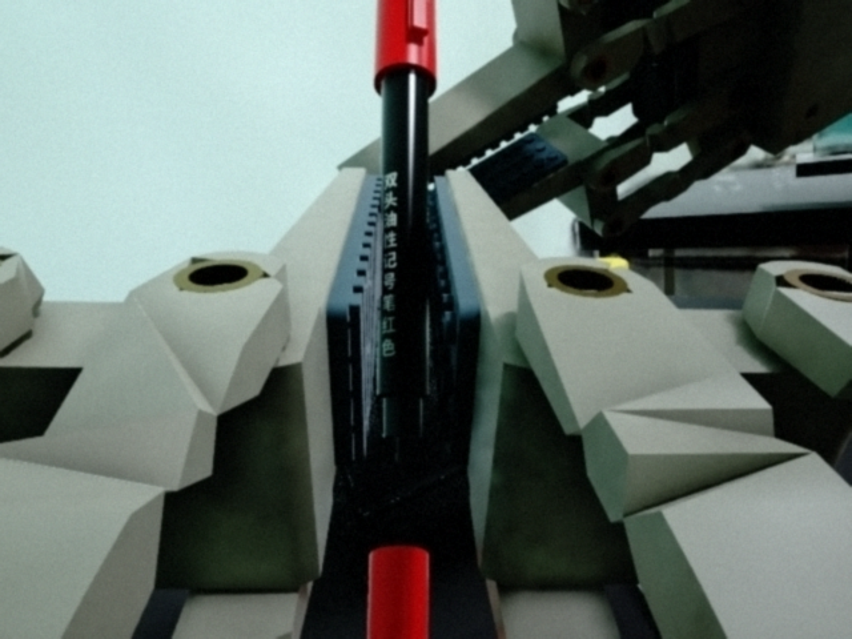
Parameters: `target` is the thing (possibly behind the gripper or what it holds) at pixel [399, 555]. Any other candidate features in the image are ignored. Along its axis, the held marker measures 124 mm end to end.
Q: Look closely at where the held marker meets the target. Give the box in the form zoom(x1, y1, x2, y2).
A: zoom(230, 250, 570, 590)
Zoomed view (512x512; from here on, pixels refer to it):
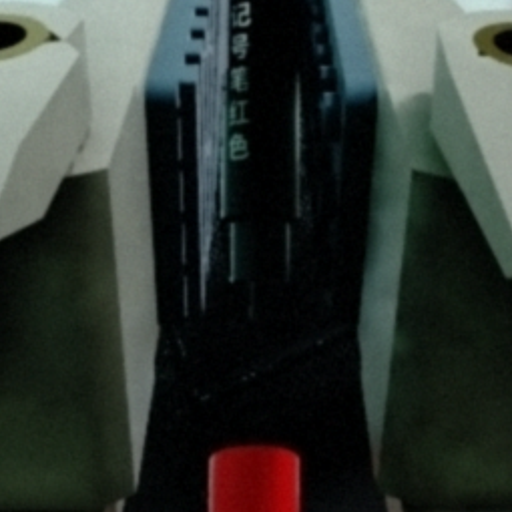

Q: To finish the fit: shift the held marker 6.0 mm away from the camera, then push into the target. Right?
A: Not yet. Swing the held marker's tail end 24 degrees away from the camera, pivoting on its leading end. Then make that move, and slide it straight in.

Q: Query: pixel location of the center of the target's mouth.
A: (254,460)

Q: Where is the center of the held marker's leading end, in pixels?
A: (259,323)

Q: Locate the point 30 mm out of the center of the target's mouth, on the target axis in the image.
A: (259,220)

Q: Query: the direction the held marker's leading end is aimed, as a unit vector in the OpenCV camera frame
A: [0.00, 0.96, -0.27]

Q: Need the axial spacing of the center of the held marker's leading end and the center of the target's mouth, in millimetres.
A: 12.9 mm

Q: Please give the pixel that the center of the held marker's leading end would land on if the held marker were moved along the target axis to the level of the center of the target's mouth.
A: (256,441)
